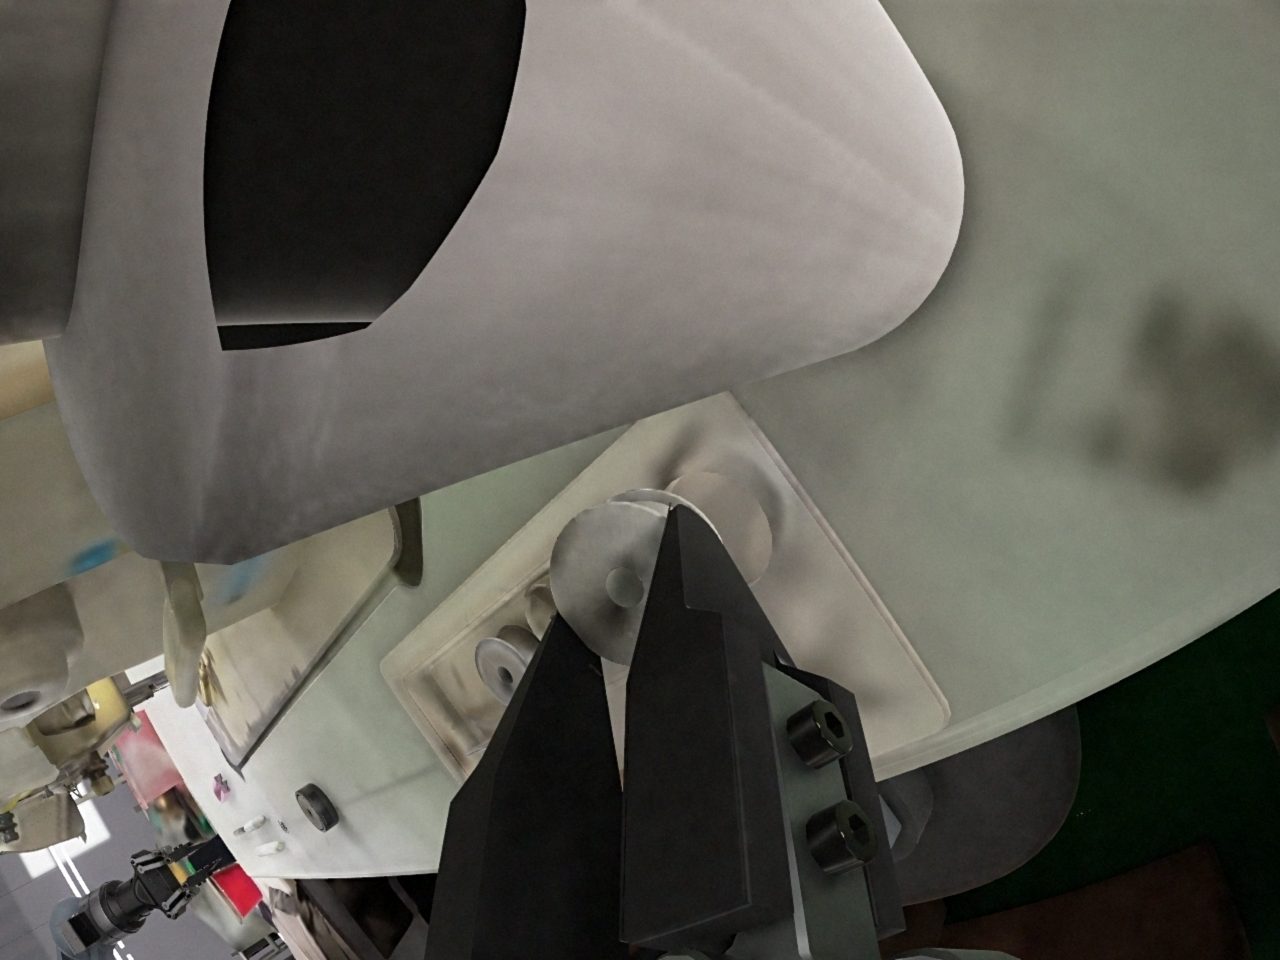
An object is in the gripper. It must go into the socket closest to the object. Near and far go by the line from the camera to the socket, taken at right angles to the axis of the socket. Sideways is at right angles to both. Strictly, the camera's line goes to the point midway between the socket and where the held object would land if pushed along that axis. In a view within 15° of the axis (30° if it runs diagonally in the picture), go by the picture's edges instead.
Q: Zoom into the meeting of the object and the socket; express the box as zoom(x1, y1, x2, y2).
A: zoom(520, 390, 910, 780)
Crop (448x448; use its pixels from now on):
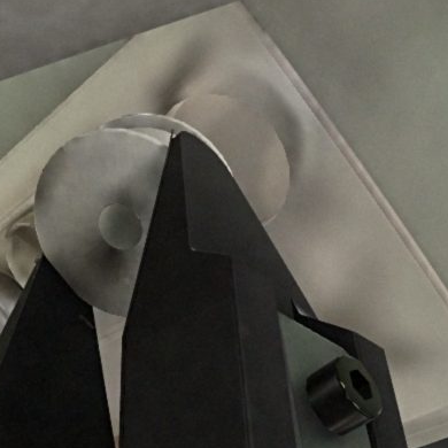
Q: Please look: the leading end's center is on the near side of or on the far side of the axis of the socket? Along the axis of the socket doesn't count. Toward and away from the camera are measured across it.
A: Near side
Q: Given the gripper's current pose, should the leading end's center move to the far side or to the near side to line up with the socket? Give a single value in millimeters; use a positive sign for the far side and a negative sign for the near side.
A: 9.7
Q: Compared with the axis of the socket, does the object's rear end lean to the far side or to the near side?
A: Near side
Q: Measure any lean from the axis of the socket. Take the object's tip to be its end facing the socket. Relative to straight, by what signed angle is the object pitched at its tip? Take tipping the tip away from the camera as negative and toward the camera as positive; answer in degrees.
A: -10°
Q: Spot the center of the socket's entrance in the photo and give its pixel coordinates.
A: (218, 166)
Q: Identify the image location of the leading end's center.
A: (152, 203)
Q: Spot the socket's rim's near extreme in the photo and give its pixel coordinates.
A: (271, 125)
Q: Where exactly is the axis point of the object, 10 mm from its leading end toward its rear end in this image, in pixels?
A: (121, 226)
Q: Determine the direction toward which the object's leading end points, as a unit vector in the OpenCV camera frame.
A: [0.41, -0.18, 0.89]
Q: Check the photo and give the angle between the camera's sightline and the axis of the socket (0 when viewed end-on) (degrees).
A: 34°
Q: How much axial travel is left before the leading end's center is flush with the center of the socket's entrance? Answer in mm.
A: 33.0 mm
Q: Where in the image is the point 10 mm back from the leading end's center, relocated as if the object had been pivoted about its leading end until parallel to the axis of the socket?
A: (113, 232)
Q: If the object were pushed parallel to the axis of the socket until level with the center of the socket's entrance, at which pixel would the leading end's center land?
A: (247, 129)
